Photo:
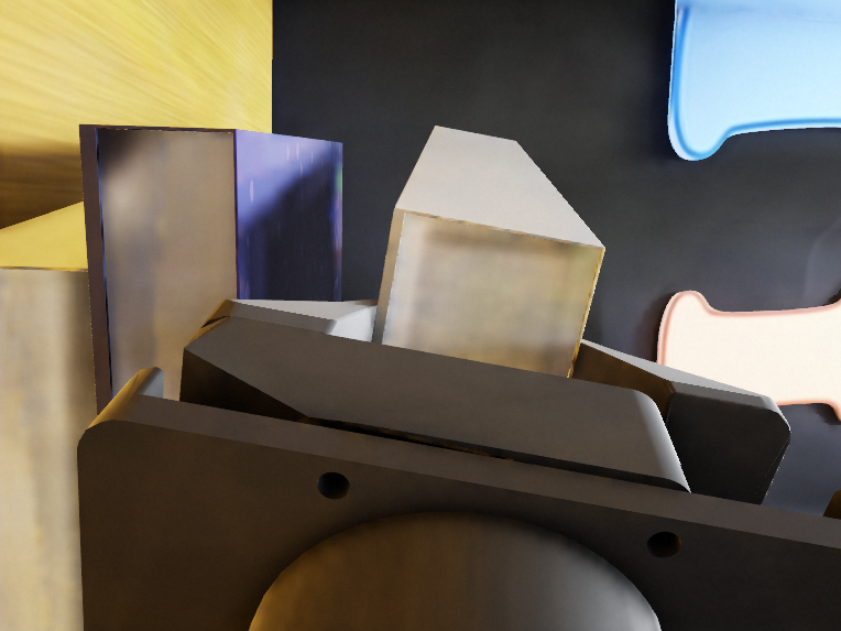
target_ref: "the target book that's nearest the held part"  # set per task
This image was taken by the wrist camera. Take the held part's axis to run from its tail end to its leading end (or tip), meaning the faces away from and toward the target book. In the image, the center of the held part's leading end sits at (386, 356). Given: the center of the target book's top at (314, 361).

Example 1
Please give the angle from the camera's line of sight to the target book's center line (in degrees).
84

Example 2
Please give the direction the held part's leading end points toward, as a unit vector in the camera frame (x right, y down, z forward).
[-0.98, -0.19, -0.01]

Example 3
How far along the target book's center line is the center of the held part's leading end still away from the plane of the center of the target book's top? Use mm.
30 mm

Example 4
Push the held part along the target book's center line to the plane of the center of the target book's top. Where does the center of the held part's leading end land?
(314, 354)

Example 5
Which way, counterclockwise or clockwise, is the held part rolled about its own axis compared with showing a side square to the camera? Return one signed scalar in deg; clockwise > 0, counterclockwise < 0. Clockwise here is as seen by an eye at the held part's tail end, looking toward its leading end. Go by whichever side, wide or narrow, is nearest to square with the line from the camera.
-22

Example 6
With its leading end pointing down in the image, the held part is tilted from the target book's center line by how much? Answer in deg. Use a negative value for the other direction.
-9

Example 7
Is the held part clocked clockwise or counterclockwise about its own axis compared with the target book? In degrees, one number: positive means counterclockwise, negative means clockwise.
6

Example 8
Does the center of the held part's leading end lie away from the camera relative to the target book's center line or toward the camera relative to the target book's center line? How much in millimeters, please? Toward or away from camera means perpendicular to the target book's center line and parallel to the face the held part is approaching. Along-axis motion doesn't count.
Unclear from this view: somewhere between 8 mm toward and 9 mm away. A closer look or another angle would help.

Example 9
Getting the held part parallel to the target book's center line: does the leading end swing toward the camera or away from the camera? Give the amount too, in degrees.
1° toward

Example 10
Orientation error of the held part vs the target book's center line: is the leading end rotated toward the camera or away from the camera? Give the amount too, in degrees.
1° away
